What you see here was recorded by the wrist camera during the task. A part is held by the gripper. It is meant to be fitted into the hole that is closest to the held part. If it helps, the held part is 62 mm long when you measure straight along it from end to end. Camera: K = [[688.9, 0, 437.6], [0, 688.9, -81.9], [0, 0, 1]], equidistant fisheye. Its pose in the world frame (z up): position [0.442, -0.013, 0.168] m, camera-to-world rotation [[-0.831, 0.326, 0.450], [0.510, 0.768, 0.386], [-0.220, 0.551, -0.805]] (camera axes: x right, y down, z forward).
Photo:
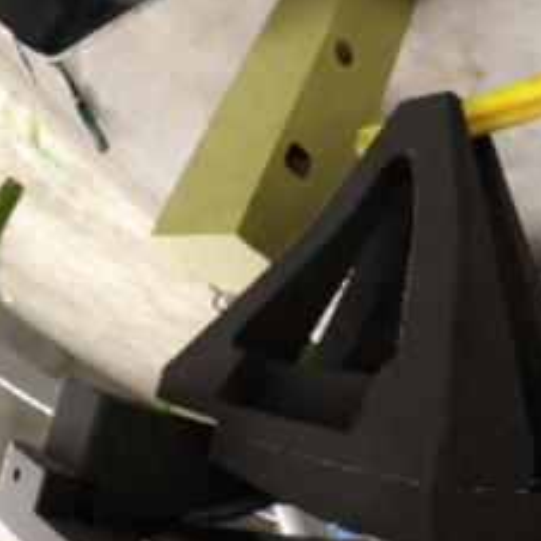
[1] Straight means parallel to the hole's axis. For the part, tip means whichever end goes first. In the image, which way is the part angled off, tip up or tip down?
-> Tip down
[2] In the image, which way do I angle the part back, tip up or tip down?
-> Tip up
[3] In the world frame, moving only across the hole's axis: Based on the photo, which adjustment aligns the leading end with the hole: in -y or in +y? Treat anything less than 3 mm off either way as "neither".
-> neither
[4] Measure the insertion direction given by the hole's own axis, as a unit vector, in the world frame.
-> [1.00, 0.00, 0.00]
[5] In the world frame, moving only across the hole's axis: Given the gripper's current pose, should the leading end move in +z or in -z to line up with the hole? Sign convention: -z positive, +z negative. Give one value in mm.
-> -0.5
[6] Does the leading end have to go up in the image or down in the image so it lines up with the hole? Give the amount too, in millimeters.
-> Down, 0.5 mm
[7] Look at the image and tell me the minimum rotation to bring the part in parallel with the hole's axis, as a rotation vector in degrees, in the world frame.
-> [0, 2, -3]
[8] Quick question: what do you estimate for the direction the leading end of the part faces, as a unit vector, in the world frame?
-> [1.00, 0.05, 0.04]
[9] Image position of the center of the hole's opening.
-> x=298, y=160
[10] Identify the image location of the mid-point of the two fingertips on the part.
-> x=442, y=107
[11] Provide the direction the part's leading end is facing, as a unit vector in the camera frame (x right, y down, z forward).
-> [-0.81, 0.39, 0.44]
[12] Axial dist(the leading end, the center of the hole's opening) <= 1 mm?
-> No
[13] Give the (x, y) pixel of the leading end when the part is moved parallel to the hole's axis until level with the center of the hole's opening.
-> x=298, y=158
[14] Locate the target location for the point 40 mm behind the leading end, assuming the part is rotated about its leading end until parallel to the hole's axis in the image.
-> x=524, y=114
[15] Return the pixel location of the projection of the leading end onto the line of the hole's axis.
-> x=364, y=149
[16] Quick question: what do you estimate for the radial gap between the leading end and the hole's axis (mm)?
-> 0.5 mm
